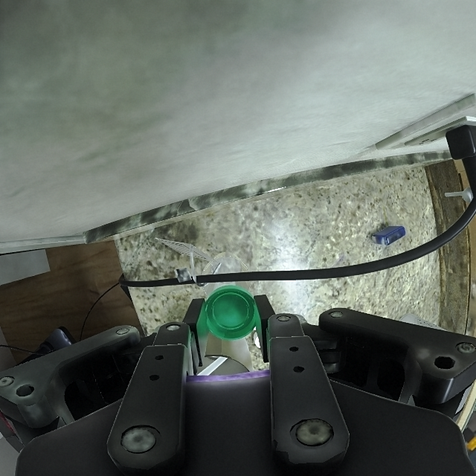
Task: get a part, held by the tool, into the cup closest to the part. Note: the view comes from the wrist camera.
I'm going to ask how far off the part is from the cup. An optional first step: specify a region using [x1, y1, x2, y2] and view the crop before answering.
[160, 190, 310, 340]
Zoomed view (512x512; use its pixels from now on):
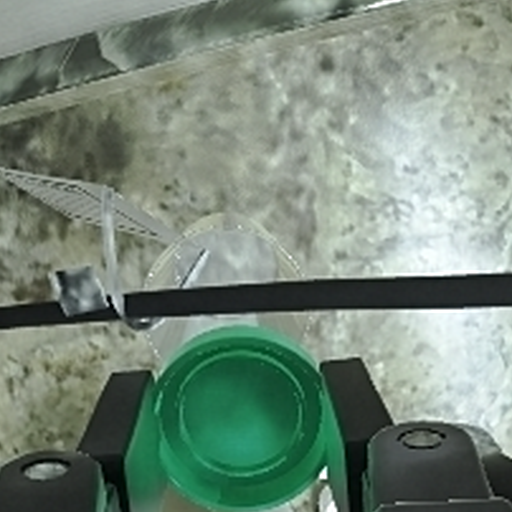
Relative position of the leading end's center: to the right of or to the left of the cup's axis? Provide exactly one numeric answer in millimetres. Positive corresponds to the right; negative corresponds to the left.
3
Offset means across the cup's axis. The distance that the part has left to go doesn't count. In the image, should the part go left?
Yes
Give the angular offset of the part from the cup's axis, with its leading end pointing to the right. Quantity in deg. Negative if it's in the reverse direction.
1
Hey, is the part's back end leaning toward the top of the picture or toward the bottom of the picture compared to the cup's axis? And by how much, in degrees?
2° up
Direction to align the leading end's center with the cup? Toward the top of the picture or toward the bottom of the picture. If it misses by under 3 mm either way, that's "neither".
Down
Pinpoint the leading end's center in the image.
[240, 410]
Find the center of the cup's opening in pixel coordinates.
[225, 311]
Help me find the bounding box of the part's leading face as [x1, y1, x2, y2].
[151, 323, 330, 490]
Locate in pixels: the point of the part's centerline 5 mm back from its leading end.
[240, 419]
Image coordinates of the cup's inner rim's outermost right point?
[307, 310]
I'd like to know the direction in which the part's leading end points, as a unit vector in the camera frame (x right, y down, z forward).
[-0.03, -0.02, 1.00]
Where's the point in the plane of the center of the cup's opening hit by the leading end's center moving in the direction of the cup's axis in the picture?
[234, 281]
